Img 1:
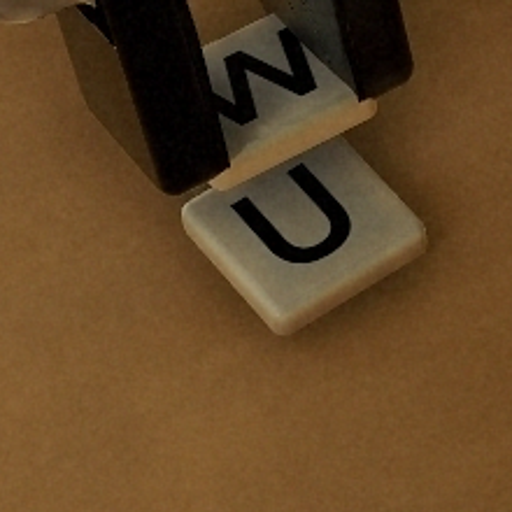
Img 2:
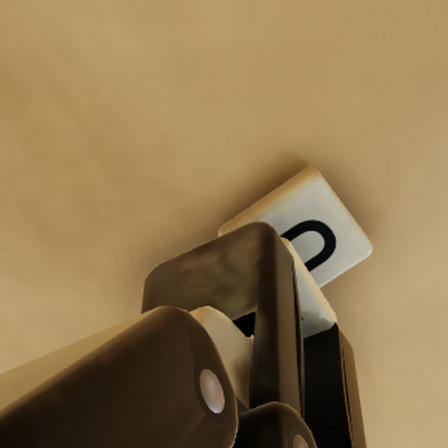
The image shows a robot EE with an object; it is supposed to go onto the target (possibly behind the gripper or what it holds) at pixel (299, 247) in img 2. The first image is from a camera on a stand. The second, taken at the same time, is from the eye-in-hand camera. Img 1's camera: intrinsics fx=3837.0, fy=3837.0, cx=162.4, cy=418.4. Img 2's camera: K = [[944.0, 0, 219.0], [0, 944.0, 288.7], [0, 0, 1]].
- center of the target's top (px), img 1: [301, 215]
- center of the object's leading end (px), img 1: [261, 112]
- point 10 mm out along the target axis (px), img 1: [292, 154]
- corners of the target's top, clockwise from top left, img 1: [173, 203], [326, 113], [431, 227], [276, 321]
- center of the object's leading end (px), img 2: [258, 295]
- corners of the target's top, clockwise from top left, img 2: [217, 241], [318, 172], [377, 253], [281, 316]
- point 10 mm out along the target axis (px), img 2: [313, 282]
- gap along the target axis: 7 mm
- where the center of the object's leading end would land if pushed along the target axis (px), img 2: [250, 270]
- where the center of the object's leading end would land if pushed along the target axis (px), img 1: [268, 156]
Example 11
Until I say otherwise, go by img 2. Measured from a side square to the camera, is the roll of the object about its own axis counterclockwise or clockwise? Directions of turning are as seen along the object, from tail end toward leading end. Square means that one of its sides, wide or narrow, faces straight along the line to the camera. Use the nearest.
counterclockwise
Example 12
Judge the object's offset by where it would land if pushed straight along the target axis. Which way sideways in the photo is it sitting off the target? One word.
left
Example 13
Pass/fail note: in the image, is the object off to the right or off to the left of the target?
Off to the left
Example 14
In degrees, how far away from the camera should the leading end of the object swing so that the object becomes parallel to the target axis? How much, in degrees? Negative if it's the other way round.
+3.3
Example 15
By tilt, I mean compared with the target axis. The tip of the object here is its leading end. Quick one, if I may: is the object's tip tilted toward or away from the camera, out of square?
Toward
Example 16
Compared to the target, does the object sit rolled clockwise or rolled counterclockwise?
clockwise
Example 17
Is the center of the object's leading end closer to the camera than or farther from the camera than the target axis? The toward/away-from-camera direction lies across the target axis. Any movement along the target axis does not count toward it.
farther
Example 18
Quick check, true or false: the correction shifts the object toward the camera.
True
